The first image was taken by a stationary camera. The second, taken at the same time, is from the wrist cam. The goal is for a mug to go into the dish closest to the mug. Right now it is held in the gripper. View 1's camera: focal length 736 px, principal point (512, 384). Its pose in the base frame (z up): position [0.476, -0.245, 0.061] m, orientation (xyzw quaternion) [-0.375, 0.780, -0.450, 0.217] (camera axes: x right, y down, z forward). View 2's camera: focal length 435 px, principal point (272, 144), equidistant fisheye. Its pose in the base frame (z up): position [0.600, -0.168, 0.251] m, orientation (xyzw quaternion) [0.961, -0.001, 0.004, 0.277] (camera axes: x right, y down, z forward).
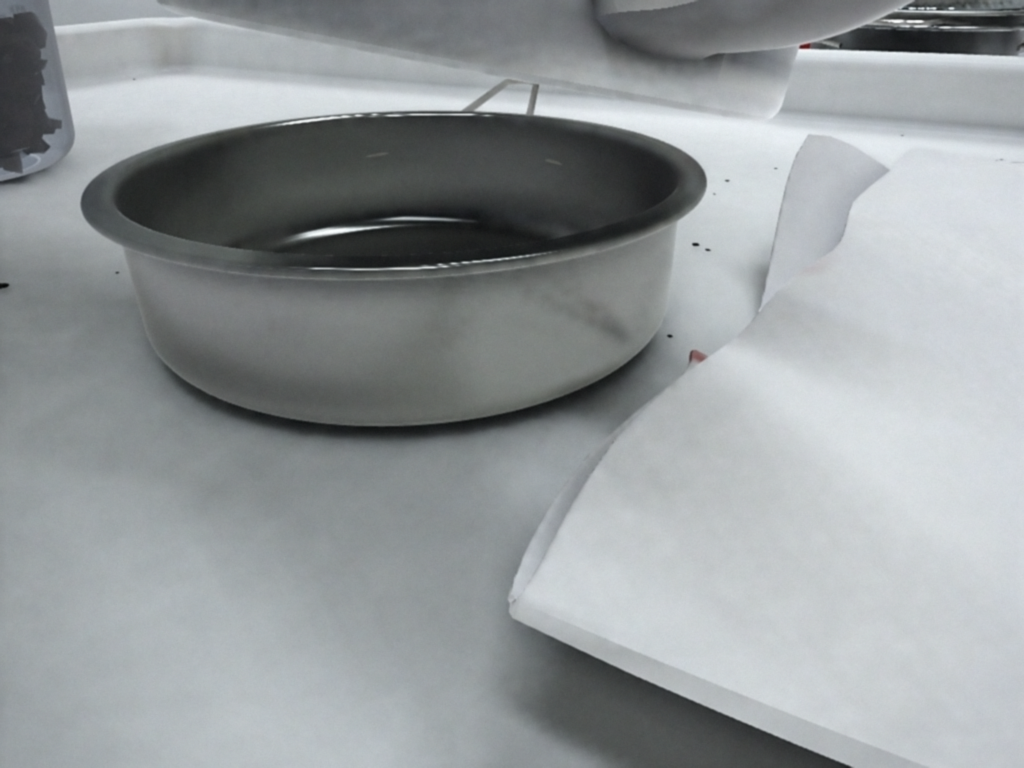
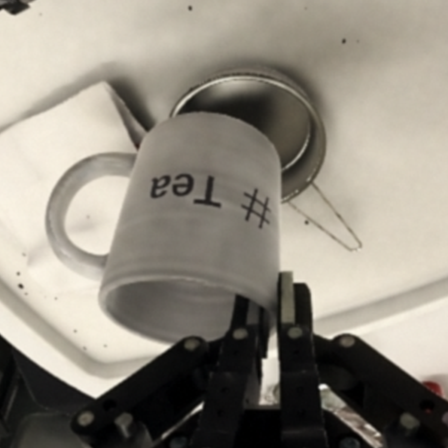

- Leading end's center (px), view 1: (477, 67)
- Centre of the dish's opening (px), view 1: (407, 160)
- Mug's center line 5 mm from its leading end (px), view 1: (483, 28)
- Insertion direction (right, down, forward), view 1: [0.00, 0.87, 0.50]
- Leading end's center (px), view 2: (209, 165)
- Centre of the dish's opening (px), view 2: (244, 149)
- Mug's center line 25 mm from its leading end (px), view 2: (203, 199)
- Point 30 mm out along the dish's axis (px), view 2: (242, 179)
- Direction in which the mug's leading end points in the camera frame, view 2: [0.01, -0.69, 0.72]
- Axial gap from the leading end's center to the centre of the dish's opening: 16.2 mm
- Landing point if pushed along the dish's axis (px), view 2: (212, 150)
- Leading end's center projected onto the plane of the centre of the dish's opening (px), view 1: (480, 184)

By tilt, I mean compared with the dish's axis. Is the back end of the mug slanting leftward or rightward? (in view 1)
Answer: It slants rightward.

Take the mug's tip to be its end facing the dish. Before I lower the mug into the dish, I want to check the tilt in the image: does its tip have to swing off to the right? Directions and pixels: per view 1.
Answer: Yes

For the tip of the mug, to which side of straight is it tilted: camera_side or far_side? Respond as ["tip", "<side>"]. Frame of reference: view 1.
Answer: ["tip", "camera_side"]

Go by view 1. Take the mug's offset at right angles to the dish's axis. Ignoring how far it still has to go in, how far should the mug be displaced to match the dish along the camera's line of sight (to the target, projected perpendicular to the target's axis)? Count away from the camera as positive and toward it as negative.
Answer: +16.2 mm

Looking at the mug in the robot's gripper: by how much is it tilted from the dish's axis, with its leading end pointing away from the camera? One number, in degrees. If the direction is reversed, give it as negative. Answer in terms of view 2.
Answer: -11.7
